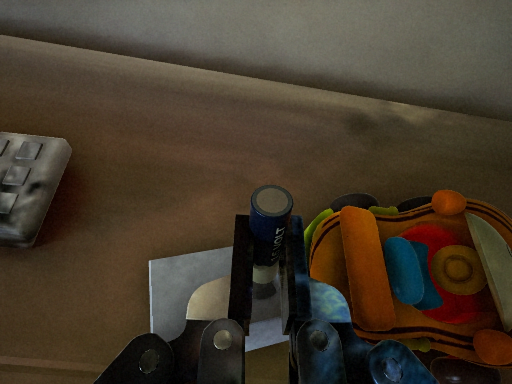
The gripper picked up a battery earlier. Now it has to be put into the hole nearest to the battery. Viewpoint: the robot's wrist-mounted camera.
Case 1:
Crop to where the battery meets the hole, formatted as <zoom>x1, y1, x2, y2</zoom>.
<zoom>170, 160, 340, 330</zoom>
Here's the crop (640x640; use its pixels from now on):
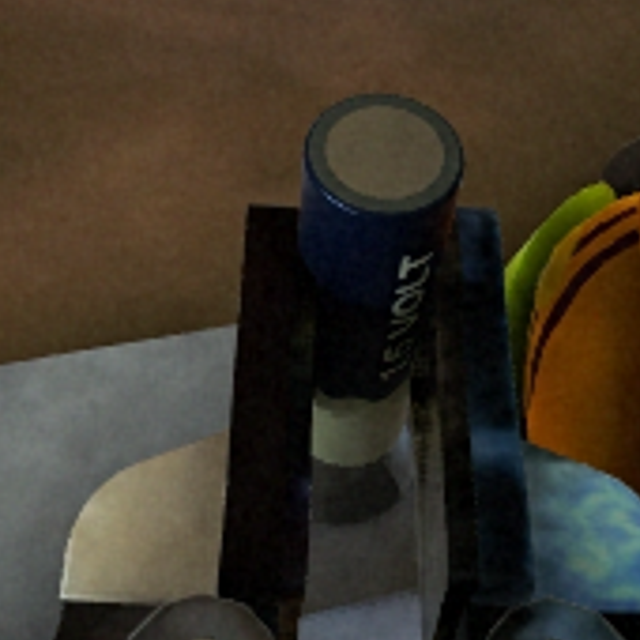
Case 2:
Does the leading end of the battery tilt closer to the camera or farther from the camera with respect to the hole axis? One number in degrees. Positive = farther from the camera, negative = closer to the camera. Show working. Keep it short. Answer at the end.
If it were straight, the battery would be seen about 37° from end-on
It's seen about 26° from end-on
Its back end leans 37 - 26 = 11° closer to the camera, so its leading end points farther from the camera
Answer: 11
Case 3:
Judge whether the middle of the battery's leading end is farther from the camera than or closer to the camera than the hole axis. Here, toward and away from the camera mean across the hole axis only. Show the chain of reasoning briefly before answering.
Leading end at [345, 415], hole at [333, 451]
Gap along the axis ≈ 2.8 mm
Pushed straight in, it lands at [343, 429]
Its miss has a component of 23.0 px farther from the camera
Scale that way ≈ 6.96 px/mm
Offset = 23.0 / 6.96 = 3.3 mm
Answer: farther
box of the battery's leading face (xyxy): [287, 363, 403, 471]
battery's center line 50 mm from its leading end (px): [384, 153]
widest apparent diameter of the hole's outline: 164 px
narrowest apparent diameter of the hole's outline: 139 px
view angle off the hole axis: 36°
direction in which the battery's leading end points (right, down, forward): [-0.05, 0.65, 0.76]
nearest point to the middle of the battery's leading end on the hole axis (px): [335, 437]
